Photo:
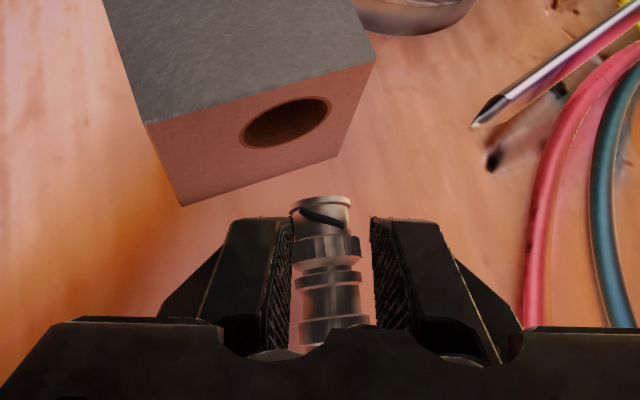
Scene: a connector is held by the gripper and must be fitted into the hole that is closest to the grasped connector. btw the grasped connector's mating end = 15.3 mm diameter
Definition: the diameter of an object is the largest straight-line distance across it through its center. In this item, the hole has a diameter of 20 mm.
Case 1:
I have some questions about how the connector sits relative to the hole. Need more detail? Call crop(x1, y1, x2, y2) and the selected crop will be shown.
crop(130, 50, 480, 400)
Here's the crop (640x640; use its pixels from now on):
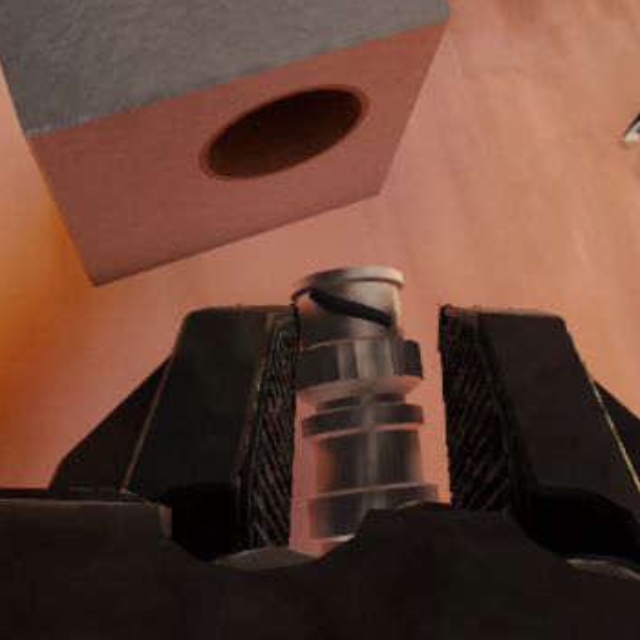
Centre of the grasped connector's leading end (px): (346, 282)
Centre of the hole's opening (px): (285, 135)
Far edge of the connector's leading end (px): (350, 295)
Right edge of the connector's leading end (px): (402, 275)
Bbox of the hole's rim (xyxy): [206, 89, 362, 177]
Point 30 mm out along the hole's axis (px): (379, 364)
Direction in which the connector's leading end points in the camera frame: [-0.11, -0.96, 0.26]
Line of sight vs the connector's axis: 75.4 deg
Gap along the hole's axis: 19.9 mm
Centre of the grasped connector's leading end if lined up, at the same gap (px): (346, 284)
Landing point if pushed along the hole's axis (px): (284, 133)
